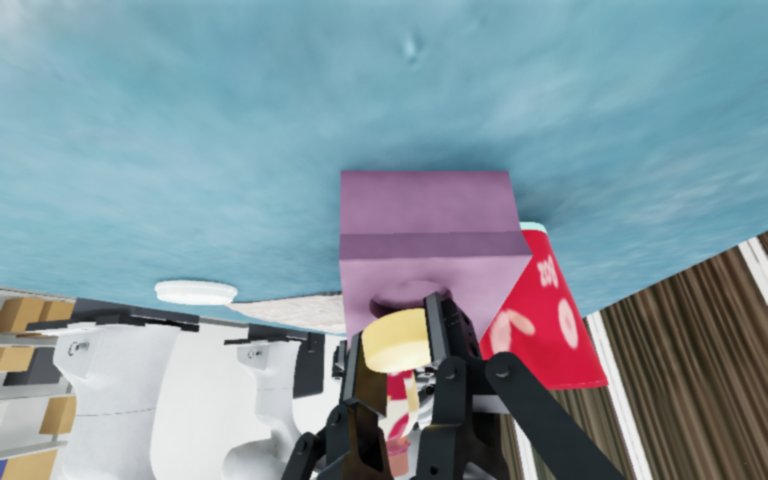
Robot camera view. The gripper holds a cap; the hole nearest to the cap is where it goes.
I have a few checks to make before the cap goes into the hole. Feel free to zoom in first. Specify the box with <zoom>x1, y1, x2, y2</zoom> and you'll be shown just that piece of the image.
<zoom>310, 240, 490, 420</zoom>
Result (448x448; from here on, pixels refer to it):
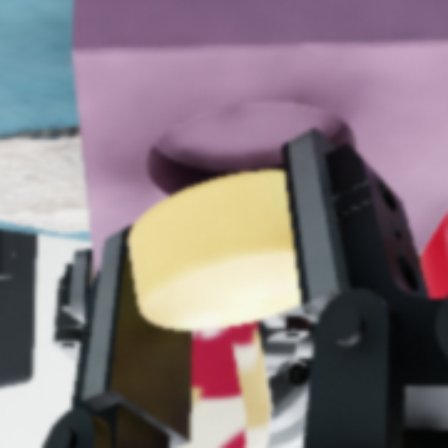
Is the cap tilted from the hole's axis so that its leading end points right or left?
Left
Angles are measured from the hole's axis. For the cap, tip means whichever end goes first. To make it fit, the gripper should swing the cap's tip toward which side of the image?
Right
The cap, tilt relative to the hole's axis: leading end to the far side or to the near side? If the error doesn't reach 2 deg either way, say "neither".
Near side
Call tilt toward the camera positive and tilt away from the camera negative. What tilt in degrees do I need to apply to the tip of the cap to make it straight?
-4°
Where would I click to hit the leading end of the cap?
(224, 212)
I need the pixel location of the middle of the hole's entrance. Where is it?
(251, 160)
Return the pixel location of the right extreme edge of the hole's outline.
(356, 148)
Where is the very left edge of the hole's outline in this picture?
(147, 172)
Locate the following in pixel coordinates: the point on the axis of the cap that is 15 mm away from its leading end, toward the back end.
(243, 287)
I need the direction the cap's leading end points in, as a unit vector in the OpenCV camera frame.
[-0.20, -0.76, 0.62]
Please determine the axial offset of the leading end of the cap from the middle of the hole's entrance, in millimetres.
12 mm
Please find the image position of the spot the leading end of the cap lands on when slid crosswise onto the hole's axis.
(259, 214)
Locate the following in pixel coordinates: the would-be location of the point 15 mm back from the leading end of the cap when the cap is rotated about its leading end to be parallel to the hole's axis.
(232, 287)
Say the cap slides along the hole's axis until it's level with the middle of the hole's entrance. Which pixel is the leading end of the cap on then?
(218, 158)
